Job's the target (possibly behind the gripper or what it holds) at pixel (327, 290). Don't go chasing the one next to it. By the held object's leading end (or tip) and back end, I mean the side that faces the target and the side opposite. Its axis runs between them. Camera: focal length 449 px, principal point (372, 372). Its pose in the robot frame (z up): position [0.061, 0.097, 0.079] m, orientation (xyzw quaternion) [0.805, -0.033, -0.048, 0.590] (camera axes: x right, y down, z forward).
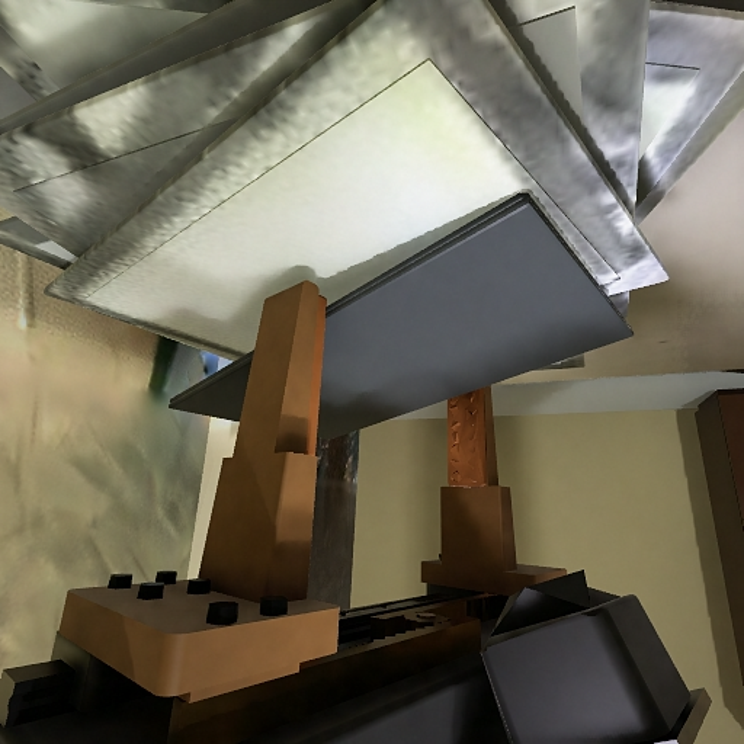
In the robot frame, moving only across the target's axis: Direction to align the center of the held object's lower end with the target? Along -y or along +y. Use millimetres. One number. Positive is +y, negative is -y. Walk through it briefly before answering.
Move right ≈ -15.3 mm, along [0.99, -0.16, 0.00]
Move farther from the camera ≈ -24.6 mm, along [-0.16, -0.99, 0.00]
y: -15.3 × -0.16 + -24.6 × -0.99 = 26.8 mm
=> 26.8
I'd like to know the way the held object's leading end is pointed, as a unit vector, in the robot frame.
[-0.14, -0.09, -0.99]
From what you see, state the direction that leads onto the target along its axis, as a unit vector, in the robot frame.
[0.00, 0.00, -1.00]
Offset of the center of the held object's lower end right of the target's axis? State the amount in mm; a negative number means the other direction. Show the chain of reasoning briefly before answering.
Leading end at (383, 365), target at (327, 290)
Gap along the axis ≈ 9.6 mm
Pushed straight on, it lands at (384, 333)
Its miss has a component of 58.5 px right
Scale that way ≈ 3.83 px/mm
Offset = 58.5 / 3.83 = 15.3 mm
=> 15.3
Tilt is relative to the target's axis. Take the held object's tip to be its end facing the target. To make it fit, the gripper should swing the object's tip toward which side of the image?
Right
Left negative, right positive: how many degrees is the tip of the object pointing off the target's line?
-7°
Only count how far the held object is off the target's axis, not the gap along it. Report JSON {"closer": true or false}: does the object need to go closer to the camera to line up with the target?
{"closer": true}
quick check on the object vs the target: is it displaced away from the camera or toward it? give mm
away from the camera, 24.6 mm
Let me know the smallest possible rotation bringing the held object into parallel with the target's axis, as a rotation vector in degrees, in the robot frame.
[5, -8, 0]
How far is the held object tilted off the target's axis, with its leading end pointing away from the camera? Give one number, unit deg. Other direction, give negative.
7
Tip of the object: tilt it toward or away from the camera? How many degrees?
Toward, 7°
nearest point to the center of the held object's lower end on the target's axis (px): (324, 328)
